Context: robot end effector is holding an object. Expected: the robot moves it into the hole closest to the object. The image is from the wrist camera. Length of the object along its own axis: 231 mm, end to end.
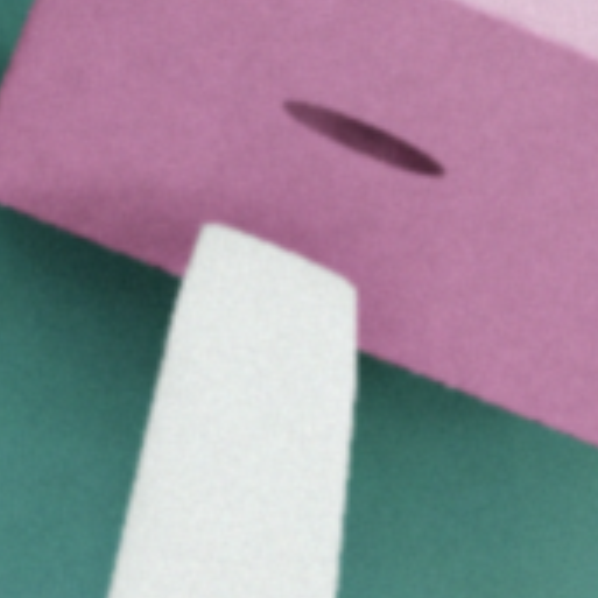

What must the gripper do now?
Move the object 7.0 mm right and 6.9 mm towards the camera. Then slide it straight in.
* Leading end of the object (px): [280, 252]
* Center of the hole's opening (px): [364, 138]
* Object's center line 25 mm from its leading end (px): [263, 364]
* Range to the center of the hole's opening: 24.3 cm
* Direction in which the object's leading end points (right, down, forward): [0.07, -0.44, 0.89]
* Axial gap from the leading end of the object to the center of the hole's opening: 14.9 mm
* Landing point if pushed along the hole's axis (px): [289, 191]
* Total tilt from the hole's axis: 1°
